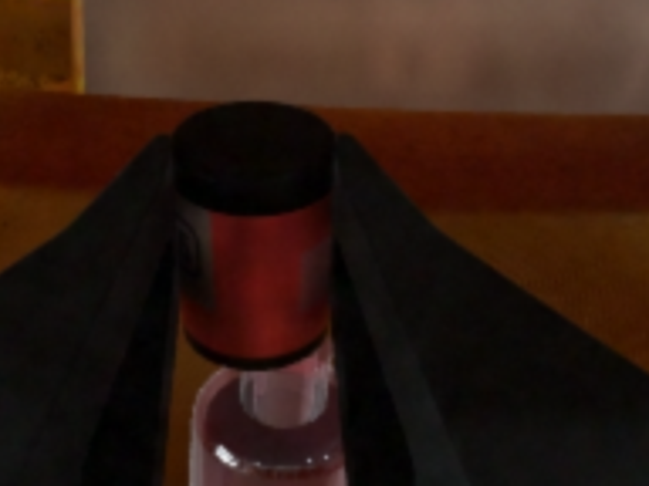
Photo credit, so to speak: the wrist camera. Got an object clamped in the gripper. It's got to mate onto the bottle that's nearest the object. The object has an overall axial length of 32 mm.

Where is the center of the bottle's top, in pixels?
(288, 344)

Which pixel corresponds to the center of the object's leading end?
(255, 321)

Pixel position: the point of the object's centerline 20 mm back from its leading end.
(254, 210)

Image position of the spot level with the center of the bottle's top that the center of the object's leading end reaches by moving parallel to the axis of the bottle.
(254, 332)

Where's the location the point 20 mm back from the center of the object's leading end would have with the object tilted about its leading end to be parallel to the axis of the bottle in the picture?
(262, 209)

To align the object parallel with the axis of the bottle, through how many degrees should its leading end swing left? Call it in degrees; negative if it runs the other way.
3

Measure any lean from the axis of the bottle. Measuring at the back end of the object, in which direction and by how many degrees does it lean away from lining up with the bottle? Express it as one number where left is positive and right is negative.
+3°

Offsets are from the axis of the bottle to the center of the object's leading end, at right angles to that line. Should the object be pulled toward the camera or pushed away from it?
pulled

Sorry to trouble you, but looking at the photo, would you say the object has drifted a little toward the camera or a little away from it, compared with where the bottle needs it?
away

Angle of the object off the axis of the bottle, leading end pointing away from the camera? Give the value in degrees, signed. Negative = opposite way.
2
